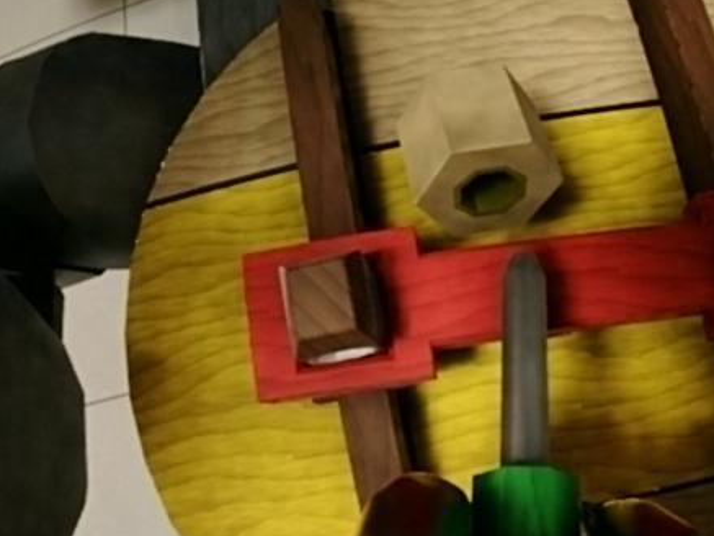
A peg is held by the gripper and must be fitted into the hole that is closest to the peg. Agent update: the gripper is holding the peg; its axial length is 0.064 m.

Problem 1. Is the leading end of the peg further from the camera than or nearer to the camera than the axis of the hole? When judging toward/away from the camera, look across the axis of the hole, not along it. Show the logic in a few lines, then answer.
Leading end at [523, 256], hole at [490, 192]
Gap along the axis ≈ 16.5 mm
Pushed straight in, it lands at [500, 181]
Its miss has a component of 7.2 px nearer to the camera
Scale that way ≈ 3.49 px/mm
Offset = 7.2 / 3.49 = 2.1 mm
Answer: nearer
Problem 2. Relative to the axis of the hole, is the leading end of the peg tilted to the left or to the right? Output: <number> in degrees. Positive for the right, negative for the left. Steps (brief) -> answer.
Leading end at [523, 256]
30 mm back along its center line: [524, 426]
If it were straight, that would be at [571, 421]
The difference has a component of 46.6 px to the left
At about 6.8 px/mm, that's 46.6 / 6.8 = 6.9 mm
Its tail end leans asin(6.9 / 30) = 13° that way, so its leading end points to the right
Answer: 13
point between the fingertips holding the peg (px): [523, 526]
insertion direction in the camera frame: [-0.21, -0.90, 0.38]
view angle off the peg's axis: 56°
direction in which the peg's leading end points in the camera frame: [0.03, -0.92, 0.38]
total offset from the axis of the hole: 3.0 mm
